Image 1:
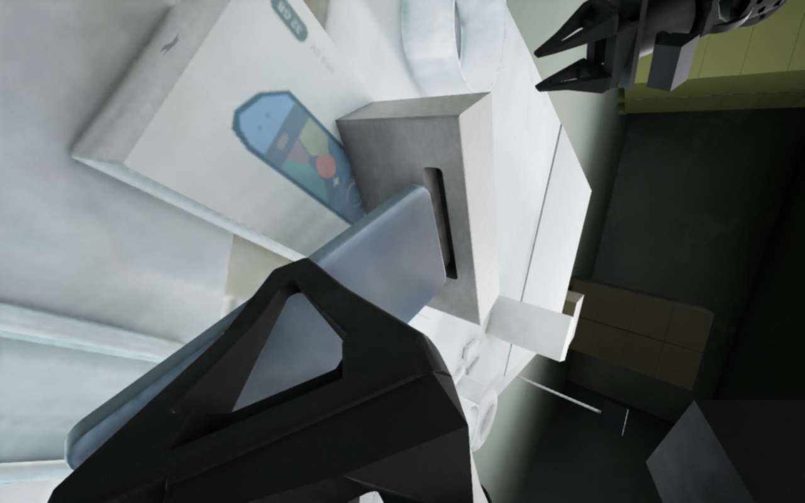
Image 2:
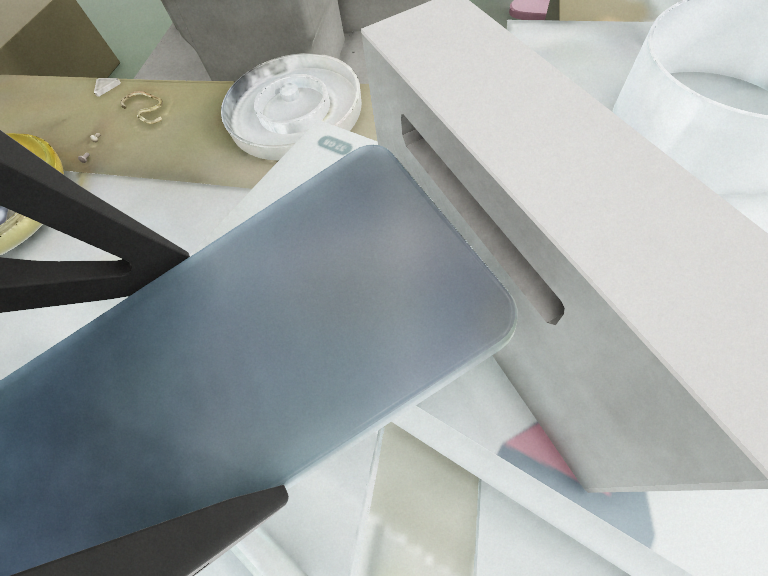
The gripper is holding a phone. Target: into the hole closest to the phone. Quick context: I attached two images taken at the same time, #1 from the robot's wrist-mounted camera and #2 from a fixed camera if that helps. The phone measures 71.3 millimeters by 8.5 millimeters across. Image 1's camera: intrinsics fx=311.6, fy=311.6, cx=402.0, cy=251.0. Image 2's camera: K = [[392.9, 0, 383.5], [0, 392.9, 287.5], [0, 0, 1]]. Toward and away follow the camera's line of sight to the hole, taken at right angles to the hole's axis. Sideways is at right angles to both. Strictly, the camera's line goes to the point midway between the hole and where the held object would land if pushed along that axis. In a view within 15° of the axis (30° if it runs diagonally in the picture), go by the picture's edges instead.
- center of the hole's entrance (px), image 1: (441, 229)
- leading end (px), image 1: (434, 235)
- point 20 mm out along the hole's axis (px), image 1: (422, 250)
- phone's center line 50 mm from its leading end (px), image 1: (368, 293)
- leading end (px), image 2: (445, 219)
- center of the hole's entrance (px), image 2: (467, 207)
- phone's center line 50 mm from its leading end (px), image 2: (288, 322)
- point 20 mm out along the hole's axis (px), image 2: (401, 239)
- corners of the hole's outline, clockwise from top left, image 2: (400, 110), (567, 308), (552, 329), (402, 142)
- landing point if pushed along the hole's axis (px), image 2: (467, 208)
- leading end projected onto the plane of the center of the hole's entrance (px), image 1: (440, 229)
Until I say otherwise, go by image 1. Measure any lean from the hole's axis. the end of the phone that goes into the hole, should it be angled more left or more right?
left
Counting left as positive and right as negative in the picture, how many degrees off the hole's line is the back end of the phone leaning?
6°
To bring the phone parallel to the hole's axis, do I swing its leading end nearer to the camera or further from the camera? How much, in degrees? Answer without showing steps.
further, 8°
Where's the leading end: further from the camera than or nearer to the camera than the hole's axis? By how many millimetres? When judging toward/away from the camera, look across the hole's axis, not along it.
0 mm
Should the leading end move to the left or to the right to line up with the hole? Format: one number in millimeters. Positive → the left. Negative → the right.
0
